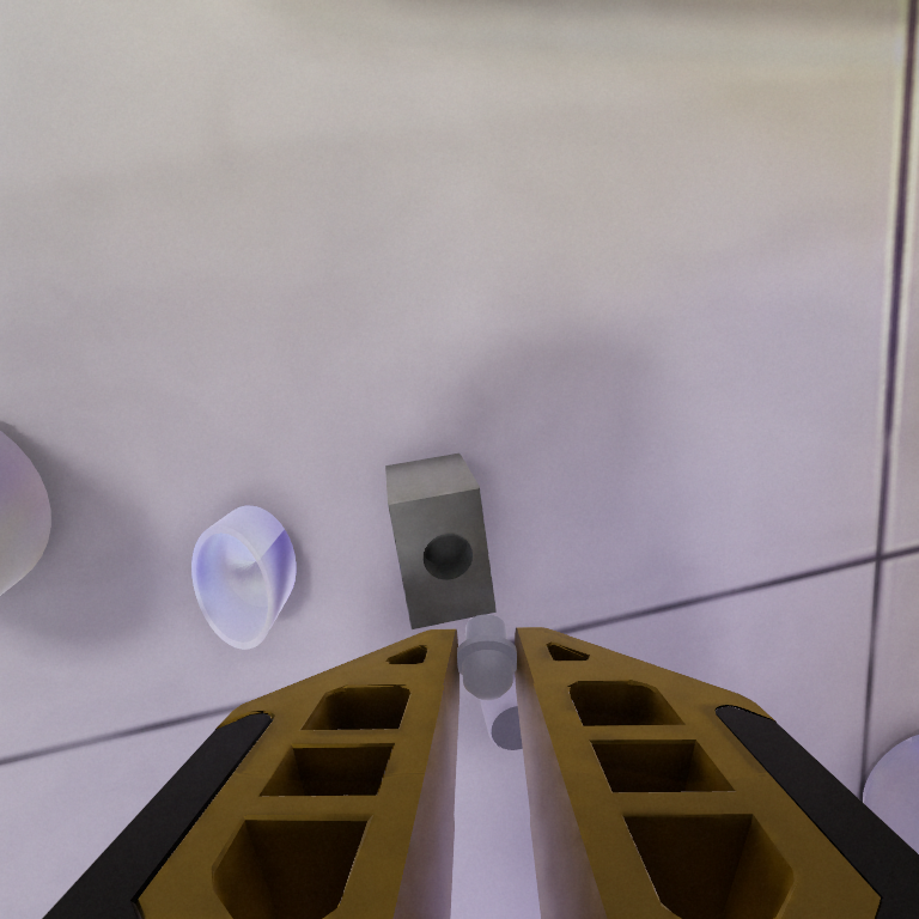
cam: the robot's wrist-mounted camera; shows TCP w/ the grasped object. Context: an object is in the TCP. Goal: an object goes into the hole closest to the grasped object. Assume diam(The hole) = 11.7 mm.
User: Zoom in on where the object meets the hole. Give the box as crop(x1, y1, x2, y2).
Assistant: crop(350, 480, 580, 710)
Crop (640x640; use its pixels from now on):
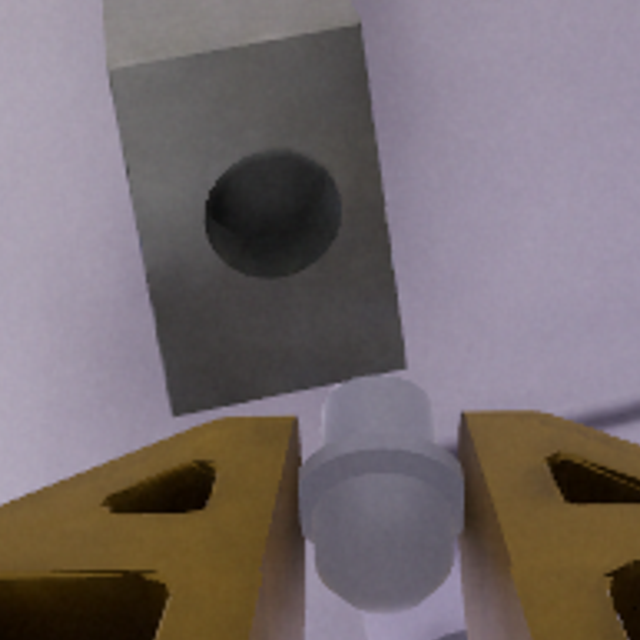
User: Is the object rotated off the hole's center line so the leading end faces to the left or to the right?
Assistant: Right
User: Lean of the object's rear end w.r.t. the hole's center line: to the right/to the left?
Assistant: Left
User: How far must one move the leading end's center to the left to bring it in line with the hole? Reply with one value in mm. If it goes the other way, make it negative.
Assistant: 2.9
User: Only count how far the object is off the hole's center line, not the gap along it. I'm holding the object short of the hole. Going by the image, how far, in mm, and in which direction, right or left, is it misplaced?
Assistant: 2.9 mm, right
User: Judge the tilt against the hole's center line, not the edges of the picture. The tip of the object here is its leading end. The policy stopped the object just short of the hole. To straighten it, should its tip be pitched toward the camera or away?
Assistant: Its tip should be pitched away from the camera.
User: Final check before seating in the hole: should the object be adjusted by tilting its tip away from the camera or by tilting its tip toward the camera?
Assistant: It should be adjusted by tilting its tip 14° away from the camera.
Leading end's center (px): (378, 414)
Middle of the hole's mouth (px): (273, 215)
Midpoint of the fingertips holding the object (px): (380, 483)
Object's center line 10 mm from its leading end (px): (383, 548)
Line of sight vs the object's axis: 50°
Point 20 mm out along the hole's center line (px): (308, 334)
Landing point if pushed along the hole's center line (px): (308, 212)
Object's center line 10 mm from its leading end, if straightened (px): (410, 508)
